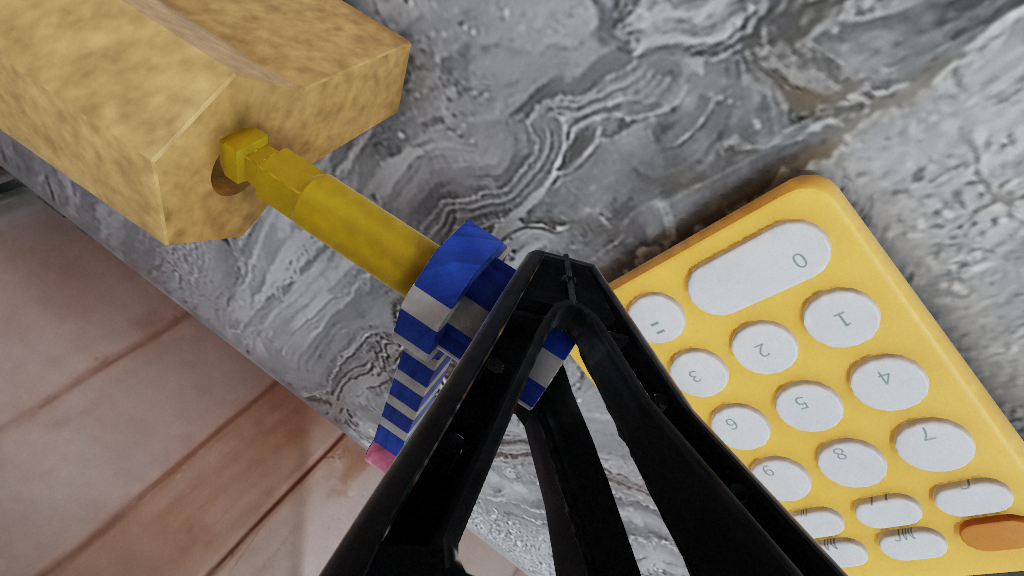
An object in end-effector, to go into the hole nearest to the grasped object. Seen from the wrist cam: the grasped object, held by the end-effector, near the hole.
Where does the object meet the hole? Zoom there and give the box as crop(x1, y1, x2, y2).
crop(120, 40, 440, 360)
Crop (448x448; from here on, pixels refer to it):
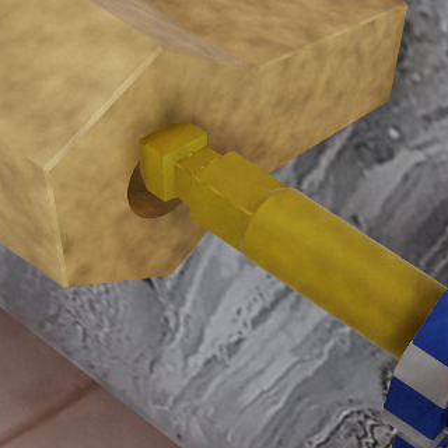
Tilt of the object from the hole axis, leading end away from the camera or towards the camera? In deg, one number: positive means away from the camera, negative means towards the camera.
-1
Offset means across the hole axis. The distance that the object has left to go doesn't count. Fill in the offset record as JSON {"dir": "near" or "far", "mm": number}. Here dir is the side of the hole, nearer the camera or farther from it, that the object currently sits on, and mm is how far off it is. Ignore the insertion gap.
{"dir": "near", "mm": 6.3}
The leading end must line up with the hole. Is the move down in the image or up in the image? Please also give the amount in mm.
down, 2.6 mm
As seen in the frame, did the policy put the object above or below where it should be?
Above
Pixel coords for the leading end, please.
[155, 147]
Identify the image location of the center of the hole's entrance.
[167, 176]
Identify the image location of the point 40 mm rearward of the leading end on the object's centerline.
[380, 296]
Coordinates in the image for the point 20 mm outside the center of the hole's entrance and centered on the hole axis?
[271, 245]
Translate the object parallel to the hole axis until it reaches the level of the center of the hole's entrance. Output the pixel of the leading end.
[155, 147]
